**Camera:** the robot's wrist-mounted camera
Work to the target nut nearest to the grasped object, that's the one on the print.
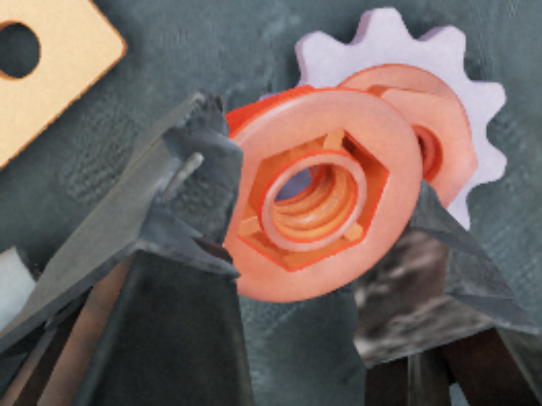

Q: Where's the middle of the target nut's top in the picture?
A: [411, 158]

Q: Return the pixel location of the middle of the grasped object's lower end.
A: [282, 164]

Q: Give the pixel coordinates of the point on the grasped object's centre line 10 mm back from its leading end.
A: [309, 196]

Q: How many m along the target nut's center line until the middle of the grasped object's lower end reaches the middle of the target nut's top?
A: 0.015 m

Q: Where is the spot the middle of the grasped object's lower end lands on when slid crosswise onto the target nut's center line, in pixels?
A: [441, 172]

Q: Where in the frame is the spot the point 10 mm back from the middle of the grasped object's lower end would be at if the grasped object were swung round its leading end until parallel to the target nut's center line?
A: [292, 176]

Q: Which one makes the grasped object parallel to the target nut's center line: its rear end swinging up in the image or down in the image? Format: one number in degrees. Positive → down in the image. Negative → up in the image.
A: -19

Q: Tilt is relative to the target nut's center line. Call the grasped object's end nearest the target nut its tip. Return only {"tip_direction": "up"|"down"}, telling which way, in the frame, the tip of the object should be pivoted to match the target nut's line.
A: {"tip_direction": "down"}

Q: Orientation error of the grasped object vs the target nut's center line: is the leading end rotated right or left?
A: Left

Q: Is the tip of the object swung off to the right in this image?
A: No.

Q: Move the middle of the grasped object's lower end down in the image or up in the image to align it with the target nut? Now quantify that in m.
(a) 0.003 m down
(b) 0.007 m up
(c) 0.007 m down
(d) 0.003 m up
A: a

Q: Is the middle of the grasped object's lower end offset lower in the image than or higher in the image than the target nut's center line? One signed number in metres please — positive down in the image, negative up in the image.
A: -0.003

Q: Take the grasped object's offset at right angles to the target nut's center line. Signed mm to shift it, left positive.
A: -26 mm

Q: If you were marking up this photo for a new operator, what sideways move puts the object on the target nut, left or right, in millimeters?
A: Right, 26 mm
